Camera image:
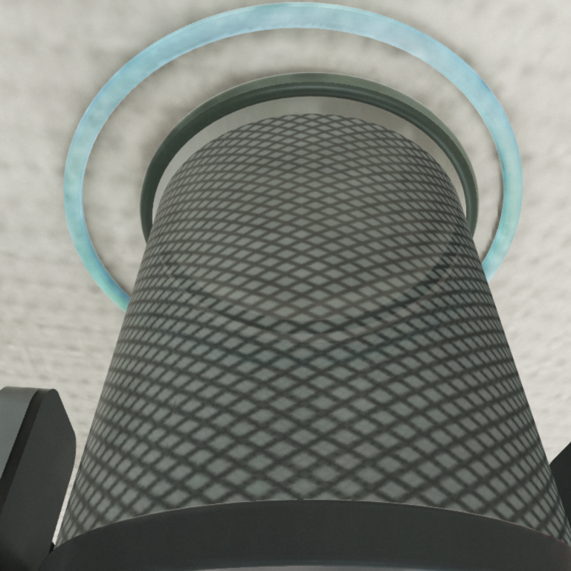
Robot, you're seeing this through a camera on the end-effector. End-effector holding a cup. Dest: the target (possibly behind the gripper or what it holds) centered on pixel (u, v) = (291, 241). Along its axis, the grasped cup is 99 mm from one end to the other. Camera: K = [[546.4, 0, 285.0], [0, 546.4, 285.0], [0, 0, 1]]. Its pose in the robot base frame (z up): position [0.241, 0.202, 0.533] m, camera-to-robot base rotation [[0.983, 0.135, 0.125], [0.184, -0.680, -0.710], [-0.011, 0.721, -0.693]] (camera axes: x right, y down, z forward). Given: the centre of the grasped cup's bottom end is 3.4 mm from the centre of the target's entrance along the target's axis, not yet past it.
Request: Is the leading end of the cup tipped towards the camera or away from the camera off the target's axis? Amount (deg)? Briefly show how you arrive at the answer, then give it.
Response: Leading end at [307, 226]
50 mm back along its center line: [310, 379]
If it were straight, that would be at [311, 377]
The difference has a component of 2.3 px away from the camera
At about 2.66 px/mm, that's 2.3 / 2.66 = 0.9 mm
Its rear end leans asin(0.9 / 50) = 1° that way, so its leading end points towards the camera
Final answer: 1° towards
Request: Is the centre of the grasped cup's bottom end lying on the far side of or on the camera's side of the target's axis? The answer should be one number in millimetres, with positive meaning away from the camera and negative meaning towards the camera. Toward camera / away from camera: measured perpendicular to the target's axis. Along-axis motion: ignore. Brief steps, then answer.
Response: Leading end at [307, 226], target at [291, 241]
Gap along the axis ≈ 3.4 mm
Pushed straight in, it lands at [307, 218]
Its miss has a component of 23.5 px towards the camera
Scale that way ≈ 2.67 px/mm
Offset = 23.5 / 2.67 = 8.8 mm
Final answer: -8.8
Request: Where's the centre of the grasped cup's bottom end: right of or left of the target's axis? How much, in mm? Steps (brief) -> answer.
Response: Leading end at [307, 226], target at [291, 241]
Gap along the axis ≈ 3.4 mm
Pushed straight in, it lands at [307, 218]
Its miss has a component of 16.6 px right
Scale that way ≈ 3.48 px/mm
Offset = 16.6 / 3.48 = 4.8 mm
Final answer: 4.8 mm right
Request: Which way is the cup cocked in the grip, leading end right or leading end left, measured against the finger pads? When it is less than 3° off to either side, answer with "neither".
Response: neither
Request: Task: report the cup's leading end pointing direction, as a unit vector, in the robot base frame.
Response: [0.00, 0.02, -1.00]
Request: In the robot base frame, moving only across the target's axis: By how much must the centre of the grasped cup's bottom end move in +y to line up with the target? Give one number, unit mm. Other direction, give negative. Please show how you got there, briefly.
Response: Move right ≈ -4.8 mm, along [0.98, 0.21, 0.00]
Move away from the camera ≈ 8.8 mm, along [0.21, -0.98, 0.00]
y: -4.8 × 0.21 + 8.8 × -0.98 = -9.6 mm
Final answer: -9.6
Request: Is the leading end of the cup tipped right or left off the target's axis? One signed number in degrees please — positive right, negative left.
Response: 0
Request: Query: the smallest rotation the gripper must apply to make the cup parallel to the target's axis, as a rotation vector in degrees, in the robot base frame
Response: [-1, 0, 0]
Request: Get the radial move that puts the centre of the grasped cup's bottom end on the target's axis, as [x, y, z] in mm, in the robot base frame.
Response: [-2.8, -9.6, 0.0]
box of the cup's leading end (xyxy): [143, 69, 474, 326]
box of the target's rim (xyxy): [77, 25, 508, 363]
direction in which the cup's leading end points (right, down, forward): [0.01, -0.73, 0.68]
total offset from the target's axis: 10.0 mm
